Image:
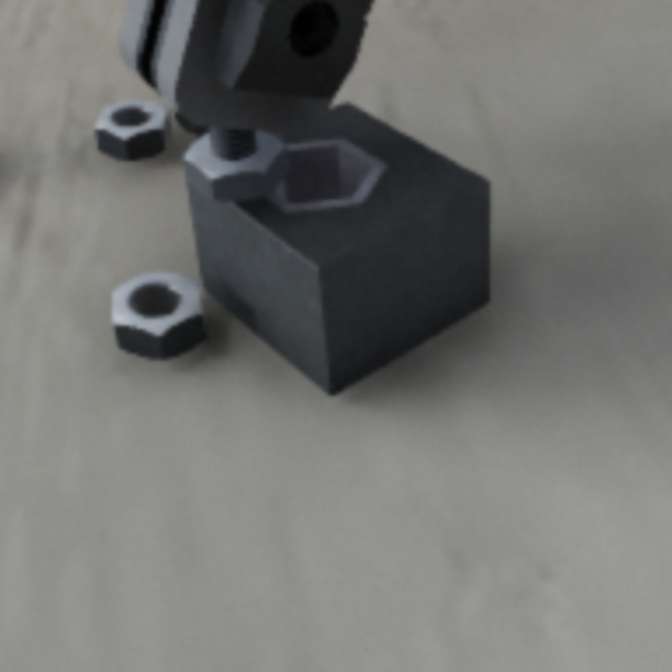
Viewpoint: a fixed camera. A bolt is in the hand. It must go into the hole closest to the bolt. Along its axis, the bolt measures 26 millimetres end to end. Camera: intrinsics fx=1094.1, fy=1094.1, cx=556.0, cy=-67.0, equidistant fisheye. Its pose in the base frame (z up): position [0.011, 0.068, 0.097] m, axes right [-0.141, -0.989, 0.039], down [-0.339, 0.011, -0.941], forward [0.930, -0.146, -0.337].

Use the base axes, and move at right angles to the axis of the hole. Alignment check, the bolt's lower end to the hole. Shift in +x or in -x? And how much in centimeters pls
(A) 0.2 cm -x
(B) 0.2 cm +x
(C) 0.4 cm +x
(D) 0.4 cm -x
C

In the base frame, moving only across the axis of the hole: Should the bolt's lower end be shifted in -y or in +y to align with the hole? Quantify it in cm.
-y, 1.0 cm

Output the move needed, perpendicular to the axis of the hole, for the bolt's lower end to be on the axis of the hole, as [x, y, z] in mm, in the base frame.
[3.6, -9.7, 0.0]

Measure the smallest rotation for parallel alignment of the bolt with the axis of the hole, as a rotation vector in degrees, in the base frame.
[1, -1, 0]

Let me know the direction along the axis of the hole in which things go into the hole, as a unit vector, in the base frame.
[0.00, 0.00, -1.00]

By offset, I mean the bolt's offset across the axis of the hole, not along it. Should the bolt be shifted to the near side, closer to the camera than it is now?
No

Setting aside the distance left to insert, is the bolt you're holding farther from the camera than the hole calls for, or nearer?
Nearer

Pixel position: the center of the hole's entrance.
x=315, y=173

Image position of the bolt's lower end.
x=238, y=177

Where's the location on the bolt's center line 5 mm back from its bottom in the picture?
x=233, y=143

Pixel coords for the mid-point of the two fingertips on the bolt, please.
x=231, y=44

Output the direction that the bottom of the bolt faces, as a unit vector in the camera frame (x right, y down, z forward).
[-0.02, 0.95, 0.32]

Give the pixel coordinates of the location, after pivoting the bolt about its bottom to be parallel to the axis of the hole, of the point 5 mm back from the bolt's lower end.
x=234, y=143

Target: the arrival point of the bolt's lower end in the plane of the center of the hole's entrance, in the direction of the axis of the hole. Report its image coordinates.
x=239, y=189

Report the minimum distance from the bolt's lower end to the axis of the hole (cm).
1.0 cm
